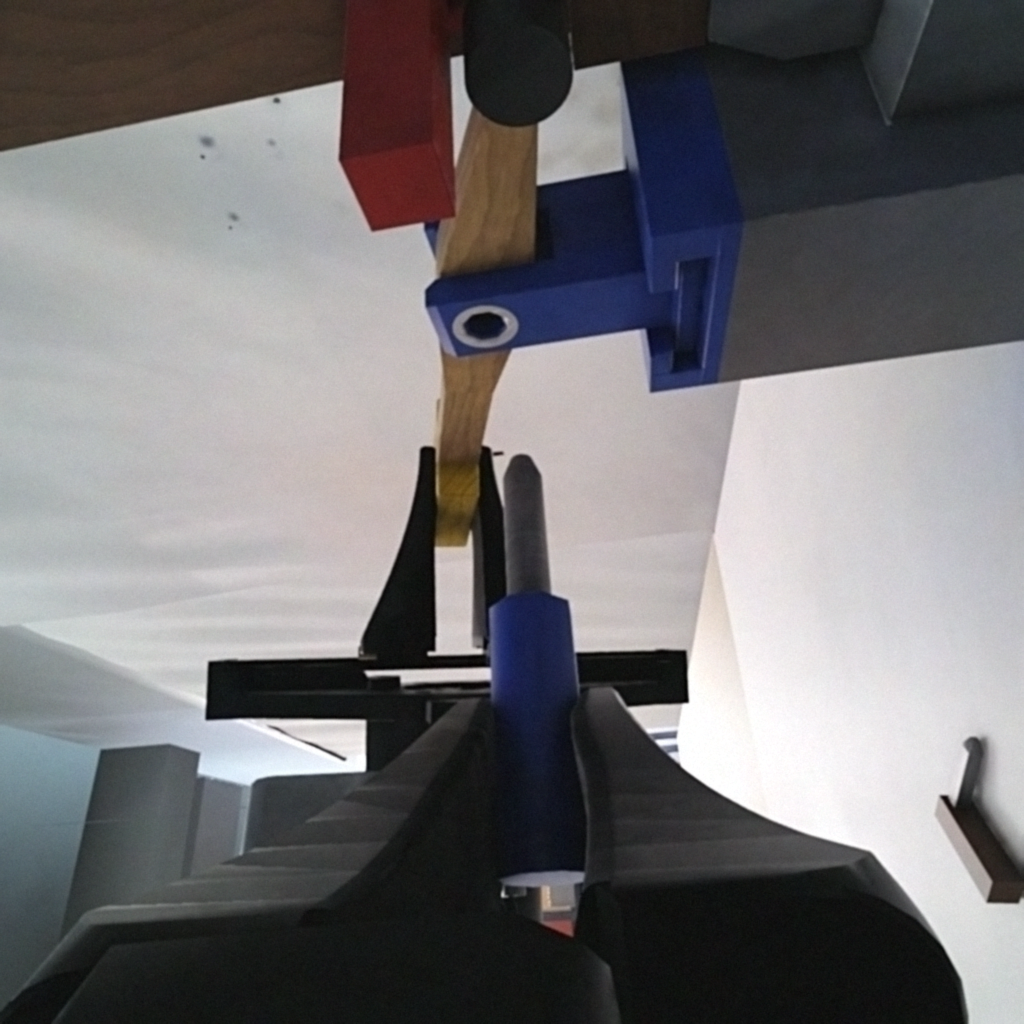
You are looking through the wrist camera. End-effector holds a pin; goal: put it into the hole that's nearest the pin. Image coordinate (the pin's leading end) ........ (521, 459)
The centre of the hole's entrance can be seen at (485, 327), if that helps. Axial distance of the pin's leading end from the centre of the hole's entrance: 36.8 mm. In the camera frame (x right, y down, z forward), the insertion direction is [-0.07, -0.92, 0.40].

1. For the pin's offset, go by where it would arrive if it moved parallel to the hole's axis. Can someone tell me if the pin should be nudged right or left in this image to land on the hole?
It should be nudged left.
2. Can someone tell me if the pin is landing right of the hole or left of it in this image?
It's landing right of it.
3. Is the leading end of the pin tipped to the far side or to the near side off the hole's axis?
far side
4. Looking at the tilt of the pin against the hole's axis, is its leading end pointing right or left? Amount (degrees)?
right, 1 degree
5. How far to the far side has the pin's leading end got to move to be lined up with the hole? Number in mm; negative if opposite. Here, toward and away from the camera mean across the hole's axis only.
4
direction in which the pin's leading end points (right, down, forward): [-0.04, -0.82, 0.57]
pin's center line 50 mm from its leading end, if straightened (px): (542, 710)
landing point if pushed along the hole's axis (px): (508, 314)
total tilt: 11 degrees
